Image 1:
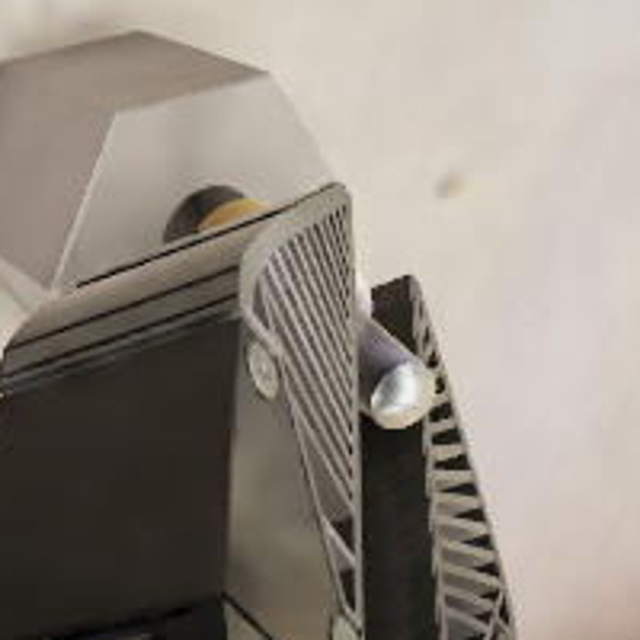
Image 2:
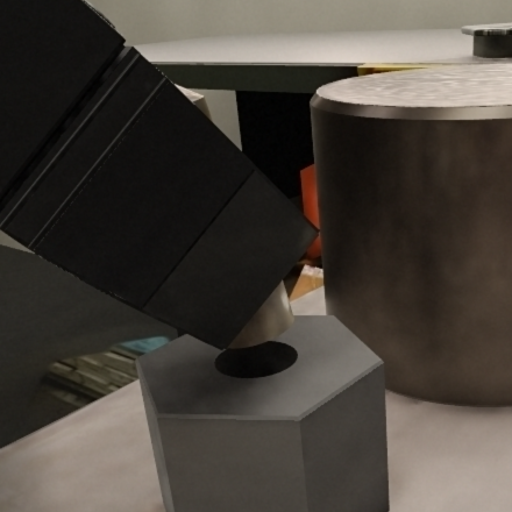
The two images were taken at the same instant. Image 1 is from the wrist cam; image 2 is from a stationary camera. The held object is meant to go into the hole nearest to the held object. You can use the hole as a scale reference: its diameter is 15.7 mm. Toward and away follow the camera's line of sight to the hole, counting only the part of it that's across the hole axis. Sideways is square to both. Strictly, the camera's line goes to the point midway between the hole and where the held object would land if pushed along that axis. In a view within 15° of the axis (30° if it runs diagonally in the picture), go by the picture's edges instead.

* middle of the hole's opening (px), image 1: [210, 241]
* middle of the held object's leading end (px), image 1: [239, 252]
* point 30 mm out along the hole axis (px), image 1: [353, 313]
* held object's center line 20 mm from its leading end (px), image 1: [310, 314]
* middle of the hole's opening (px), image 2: [256, 358]
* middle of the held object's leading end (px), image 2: [255, 328]
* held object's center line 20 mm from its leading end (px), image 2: [221, 227]
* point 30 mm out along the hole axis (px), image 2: [238, 203]
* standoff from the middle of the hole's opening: 6.2 mm
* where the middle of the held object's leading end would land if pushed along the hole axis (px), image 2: [258, 357]
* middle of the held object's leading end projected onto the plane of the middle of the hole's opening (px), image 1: [213, 239]

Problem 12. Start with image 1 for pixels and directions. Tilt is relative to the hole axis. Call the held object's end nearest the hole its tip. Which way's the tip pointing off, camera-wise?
Away from the camera.

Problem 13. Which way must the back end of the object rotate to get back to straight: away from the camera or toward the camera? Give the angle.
Away from the camera, 7°

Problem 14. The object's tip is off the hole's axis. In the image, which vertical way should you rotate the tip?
Down

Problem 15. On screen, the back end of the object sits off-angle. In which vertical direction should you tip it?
Up

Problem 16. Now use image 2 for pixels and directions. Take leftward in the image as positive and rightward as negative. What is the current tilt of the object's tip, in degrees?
-11°

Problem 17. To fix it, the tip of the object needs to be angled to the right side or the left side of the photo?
It needs to be angled to the left side.
